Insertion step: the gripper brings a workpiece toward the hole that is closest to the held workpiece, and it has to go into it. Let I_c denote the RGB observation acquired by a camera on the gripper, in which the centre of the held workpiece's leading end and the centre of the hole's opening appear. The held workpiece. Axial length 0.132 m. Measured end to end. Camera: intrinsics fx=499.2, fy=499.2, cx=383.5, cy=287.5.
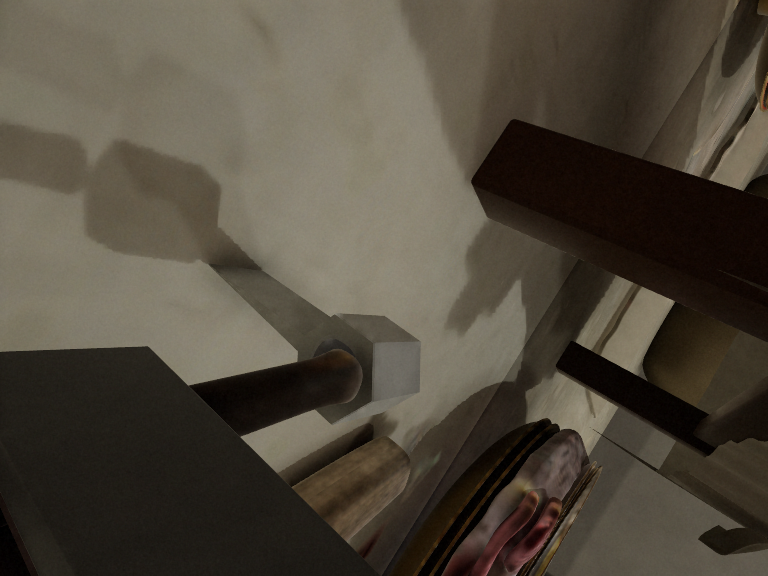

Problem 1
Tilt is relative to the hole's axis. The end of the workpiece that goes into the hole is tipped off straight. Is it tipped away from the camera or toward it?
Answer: away
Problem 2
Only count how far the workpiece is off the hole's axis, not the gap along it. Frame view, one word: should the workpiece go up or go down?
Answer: up
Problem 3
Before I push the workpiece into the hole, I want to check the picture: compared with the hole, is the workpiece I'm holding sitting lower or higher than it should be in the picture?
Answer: lower
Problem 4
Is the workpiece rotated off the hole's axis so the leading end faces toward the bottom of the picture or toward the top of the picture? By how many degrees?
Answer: up, 6°
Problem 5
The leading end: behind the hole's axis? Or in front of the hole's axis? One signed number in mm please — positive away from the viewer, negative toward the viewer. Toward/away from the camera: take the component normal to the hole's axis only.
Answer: -6.9
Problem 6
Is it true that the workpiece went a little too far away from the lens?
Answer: No
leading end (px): [343, 374]
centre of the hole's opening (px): [332, 368]
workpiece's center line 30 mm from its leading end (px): [244, 403]
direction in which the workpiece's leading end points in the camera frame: [0.48, -0.01, 0.88]
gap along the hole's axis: 5.3 mm
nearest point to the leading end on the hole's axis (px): [318, 370]
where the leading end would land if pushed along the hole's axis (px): [356, 373]
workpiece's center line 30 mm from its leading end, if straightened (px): [237, 387]
